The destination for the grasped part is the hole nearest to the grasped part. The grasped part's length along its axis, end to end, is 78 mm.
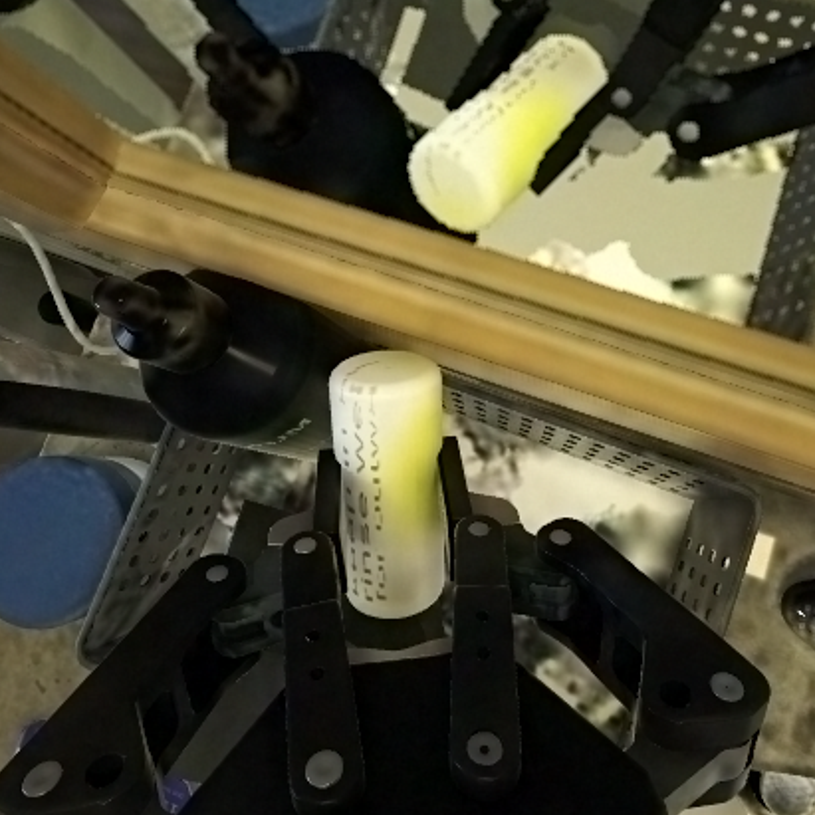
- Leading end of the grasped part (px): (395,590)
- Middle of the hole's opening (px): (379,623)
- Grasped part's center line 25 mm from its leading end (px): (391,524)
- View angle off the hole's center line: 56°
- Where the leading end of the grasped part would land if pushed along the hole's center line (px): (379,628)
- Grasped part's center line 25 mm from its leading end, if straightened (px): (424,523)
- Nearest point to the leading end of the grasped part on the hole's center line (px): (395,586)

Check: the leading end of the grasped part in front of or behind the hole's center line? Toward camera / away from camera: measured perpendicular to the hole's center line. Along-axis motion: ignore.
In front

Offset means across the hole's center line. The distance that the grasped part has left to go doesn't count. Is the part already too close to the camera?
Yes

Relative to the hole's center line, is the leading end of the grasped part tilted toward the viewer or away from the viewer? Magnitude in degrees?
13° away
